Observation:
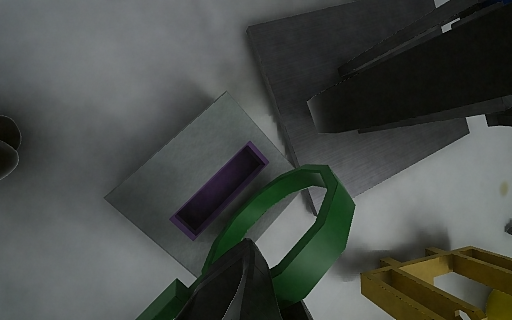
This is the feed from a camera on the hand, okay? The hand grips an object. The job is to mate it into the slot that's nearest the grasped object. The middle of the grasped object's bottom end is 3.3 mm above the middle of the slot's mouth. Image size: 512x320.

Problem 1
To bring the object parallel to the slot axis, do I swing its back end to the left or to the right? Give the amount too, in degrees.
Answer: 1° right

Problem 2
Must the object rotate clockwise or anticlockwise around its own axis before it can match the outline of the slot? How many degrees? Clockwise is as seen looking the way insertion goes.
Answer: 2° anticlockwise

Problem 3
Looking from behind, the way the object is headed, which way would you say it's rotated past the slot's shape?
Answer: Clockwise.

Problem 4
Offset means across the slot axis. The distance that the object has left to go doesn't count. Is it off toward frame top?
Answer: No

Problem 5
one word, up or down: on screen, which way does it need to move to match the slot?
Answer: up

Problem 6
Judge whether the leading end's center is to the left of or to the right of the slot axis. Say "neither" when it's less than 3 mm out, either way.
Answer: Right

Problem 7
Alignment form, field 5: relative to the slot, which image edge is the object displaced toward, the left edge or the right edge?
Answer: Right edge

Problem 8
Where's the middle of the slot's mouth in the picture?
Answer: (222, 188)

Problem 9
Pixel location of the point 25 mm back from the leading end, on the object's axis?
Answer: (263, 221)

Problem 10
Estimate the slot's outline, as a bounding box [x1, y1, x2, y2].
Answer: [174, 144, 265, 236]

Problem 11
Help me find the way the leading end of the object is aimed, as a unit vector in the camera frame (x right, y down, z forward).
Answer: [-0.29, 0.01, 0.96]

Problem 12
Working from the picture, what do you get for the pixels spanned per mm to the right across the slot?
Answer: 1.7

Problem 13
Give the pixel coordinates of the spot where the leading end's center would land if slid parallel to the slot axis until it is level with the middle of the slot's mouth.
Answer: (248, 209)

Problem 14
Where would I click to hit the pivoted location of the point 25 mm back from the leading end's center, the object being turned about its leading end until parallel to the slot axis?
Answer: (264, 221)
